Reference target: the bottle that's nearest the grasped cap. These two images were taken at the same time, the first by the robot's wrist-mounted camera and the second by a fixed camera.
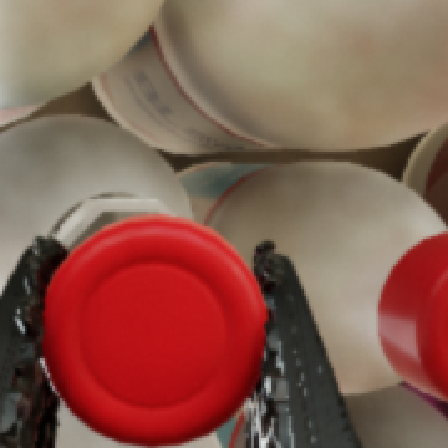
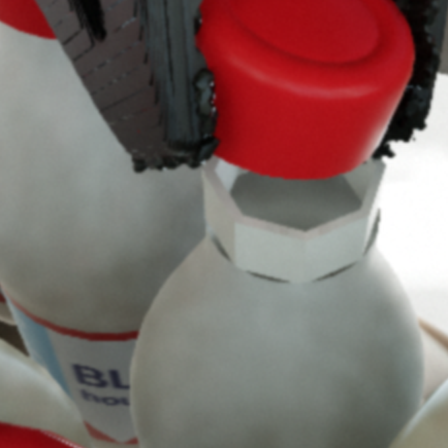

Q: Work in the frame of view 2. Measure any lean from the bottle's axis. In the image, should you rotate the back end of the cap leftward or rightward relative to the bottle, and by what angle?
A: Leftward, 14°
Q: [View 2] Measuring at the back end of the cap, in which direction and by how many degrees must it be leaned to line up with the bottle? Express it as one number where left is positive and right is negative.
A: +14°
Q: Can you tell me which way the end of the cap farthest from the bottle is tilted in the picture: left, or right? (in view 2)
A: Right
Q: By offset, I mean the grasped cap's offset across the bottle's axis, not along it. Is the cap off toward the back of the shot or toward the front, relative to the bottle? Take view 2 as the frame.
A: Toward the back
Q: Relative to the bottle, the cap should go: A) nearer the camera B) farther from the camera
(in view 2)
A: A
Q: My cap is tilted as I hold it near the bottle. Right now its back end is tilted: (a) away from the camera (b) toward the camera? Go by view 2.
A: a
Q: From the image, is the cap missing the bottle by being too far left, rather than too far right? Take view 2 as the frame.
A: Yes
